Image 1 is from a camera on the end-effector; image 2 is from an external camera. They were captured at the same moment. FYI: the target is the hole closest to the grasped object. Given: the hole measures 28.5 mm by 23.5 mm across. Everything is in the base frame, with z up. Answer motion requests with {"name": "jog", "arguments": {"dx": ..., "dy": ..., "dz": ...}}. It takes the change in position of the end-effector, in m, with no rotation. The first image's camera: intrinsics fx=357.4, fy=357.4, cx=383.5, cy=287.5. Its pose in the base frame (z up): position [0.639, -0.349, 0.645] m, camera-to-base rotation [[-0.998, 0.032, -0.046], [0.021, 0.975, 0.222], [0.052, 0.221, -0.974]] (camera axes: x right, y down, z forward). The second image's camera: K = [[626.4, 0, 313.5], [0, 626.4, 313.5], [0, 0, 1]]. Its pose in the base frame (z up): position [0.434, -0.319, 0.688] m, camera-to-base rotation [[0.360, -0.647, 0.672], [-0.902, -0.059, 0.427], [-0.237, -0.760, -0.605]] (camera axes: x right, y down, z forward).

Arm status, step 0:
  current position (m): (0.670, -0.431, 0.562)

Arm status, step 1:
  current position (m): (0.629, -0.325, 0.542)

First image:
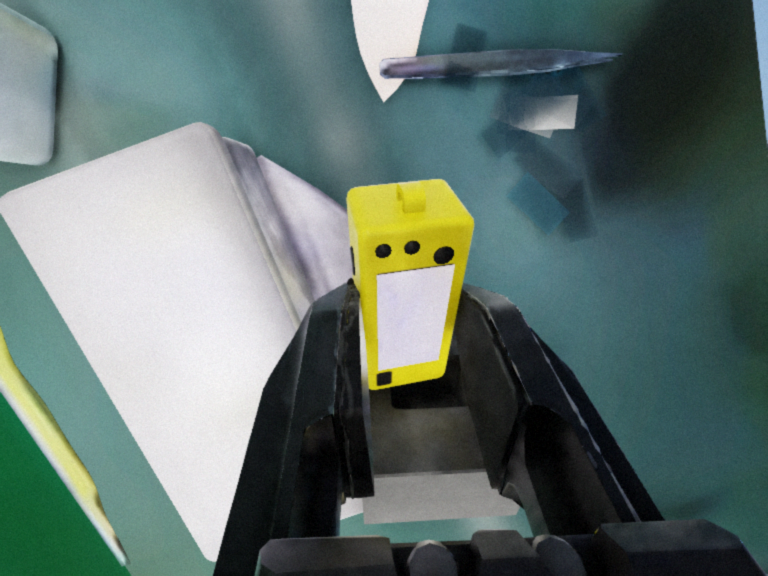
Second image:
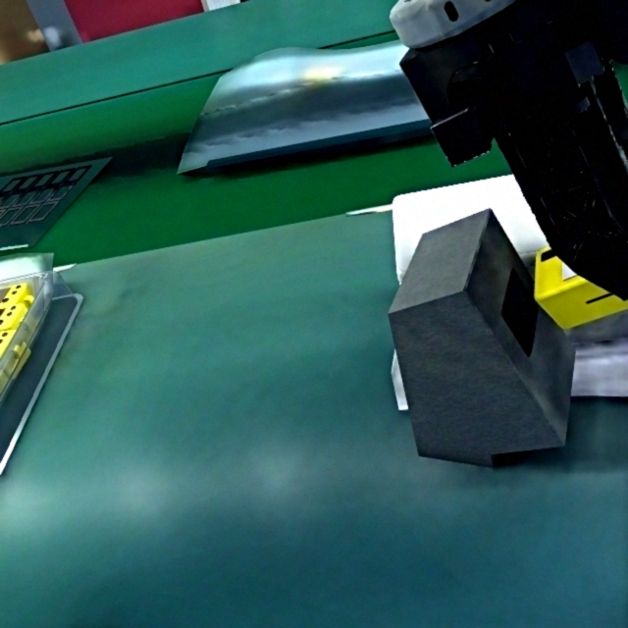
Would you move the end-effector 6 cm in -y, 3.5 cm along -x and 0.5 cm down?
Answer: {"name": "jog", "arguments": {"dx": -0.035, "dy": -0.060, "dz": -0.005}}

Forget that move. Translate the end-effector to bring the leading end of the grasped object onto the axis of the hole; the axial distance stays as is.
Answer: {"name": "jog", "arguments": {"dx": -0.011, "dy": 0.001, "dz": 0.002}}

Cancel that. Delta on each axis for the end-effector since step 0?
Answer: (-0.041, 0.106, -0.020)
